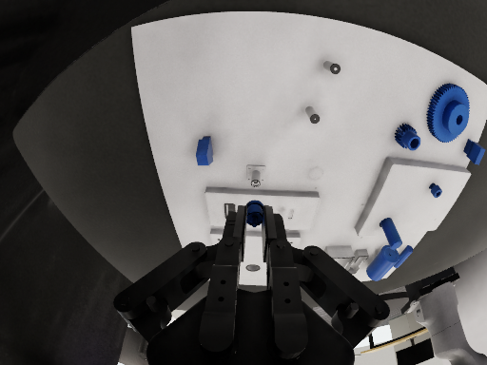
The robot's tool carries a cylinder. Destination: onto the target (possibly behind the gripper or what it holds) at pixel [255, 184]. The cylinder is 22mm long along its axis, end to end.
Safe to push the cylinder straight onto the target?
Not yet. Swing the cylinder's rear end 10° away from the camera, pivoting on its leading end. Then slide it straight on.
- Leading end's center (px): [254, 207]
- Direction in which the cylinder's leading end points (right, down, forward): [0.05, -0.46, 0.88]
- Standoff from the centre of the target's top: 29.5 mm
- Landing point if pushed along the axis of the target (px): [255, 184]
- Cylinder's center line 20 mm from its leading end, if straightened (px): [253, 226]
